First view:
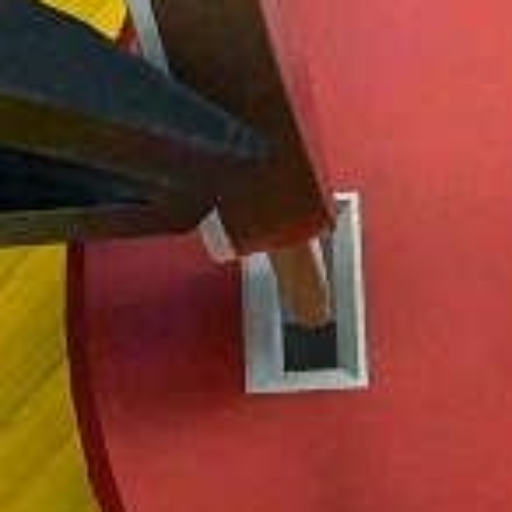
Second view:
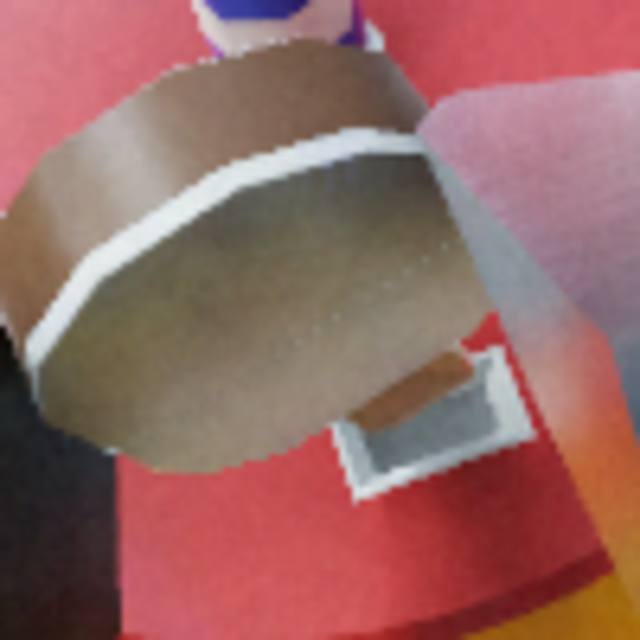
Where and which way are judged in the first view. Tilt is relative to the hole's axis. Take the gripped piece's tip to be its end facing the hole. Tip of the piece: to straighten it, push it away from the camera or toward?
Away

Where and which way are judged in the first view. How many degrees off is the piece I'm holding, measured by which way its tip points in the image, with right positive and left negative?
7.1°

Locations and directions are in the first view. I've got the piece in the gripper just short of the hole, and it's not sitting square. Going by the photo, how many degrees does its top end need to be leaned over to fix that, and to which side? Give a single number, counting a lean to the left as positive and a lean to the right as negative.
-7.1°

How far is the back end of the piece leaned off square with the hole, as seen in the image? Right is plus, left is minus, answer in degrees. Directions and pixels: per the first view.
-7.1°

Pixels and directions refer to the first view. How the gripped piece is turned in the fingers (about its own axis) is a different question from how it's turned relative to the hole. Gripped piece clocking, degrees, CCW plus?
+10.5°

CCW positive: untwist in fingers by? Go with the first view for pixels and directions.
-10.5°

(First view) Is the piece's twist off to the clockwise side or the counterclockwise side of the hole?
counterclockwise

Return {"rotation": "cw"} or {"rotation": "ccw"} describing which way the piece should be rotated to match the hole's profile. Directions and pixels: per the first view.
{"rotation": "cw"}
